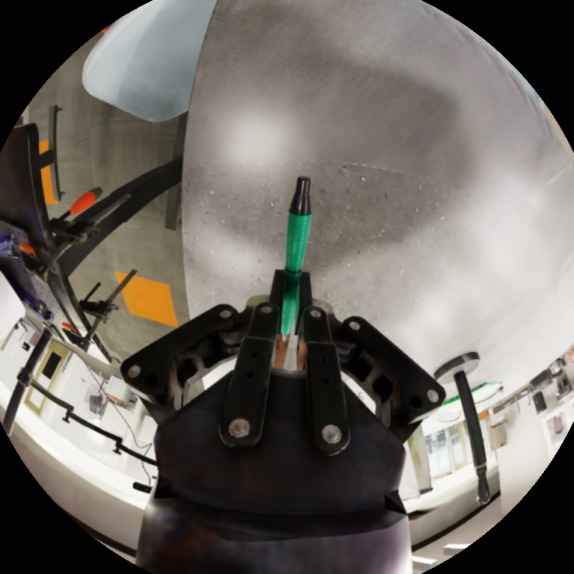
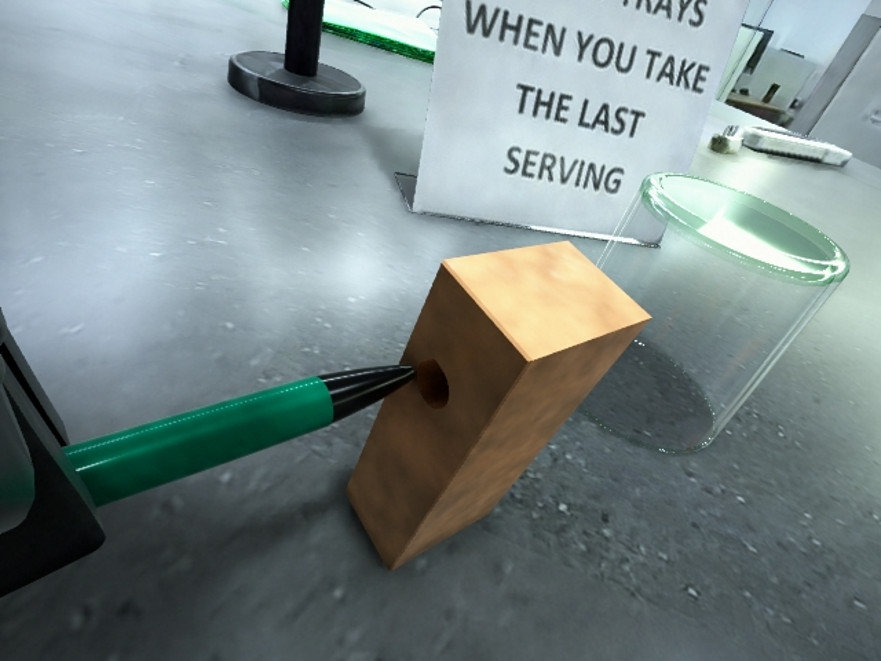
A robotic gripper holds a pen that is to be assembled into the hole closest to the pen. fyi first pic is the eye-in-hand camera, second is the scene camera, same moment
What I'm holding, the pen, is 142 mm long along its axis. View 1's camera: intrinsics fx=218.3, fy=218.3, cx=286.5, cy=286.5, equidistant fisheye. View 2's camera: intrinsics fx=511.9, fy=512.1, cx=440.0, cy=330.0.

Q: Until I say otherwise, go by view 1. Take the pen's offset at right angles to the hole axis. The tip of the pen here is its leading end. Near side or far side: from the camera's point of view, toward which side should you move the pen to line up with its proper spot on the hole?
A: Near side
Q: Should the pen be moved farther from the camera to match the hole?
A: No
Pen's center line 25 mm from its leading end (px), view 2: (306, 405)
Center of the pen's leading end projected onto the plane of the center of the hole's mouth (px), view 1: (283, 343)
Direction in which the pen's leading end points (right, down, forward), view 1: [-0.08, 0.71, 0.70]
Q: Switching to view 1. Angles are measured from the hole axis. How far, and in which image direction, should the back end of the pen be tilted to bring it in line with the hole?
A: 2° to the right
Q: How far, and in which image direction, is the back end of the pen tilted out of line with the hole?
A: 2° to the left
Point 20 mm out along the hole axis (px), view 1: (277, 331)
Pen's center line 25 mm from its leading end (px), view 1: (285, 327)
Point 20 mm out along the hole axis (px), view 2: (348, 411)
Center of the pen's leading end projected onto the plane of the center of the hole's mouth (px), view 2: (411, 371)
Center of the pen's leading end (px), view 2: (410, 372)
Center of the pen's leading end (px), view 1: (283, 342)
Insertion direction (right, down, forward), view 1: [-0.11, 0.73, 0.68]
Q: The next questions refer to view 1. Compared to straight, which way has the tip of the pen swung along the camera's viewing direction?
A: Away from the camera
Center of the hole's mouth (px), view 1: (276, 344)
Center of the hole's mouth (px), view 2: (432, 383)
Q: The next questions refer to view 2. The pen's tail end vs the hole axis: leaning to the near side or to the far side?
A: Near side
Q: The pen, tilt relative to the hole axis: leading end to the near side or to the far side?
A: Far side
